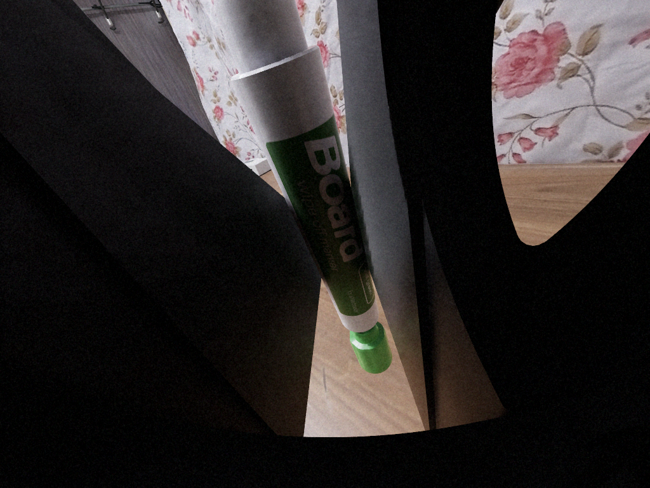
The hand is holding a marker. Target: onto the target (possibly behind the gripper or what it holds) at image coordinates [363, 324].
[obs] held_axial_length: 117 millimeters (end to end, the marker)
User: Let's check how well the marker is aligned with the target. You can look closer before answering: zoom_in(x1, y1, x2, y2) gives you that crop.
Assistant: zoom_in(290, 200, 430, 340)
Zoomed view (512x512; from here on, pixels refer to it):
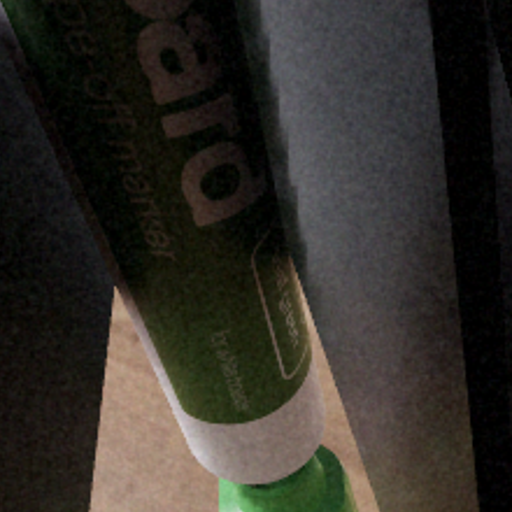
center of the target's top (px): [269, 455]
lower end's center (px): [254, 418]
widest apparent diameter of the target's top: 86 px
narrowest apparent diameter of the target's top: 73 px
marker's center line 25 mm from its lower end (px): [212, 293]
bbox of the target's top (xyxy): [226, 418, 312, 494]
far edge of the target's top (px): [256, 421]
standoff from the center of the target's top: 4.6 mm
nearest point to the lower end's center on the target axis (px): [260, 431]
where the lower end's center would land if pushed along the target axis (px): [263, 442]
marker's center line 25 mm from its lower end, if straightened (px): [202, 271]

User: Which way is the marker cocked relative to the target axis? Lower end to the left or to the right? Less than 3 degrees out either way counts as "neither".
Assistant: neither

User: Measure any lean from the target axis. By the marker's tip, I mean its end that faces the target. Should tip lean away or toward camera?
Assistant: toward

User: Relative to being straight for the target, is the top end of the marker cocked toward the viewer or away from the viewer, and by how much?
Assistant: Toward the viewer, 8°
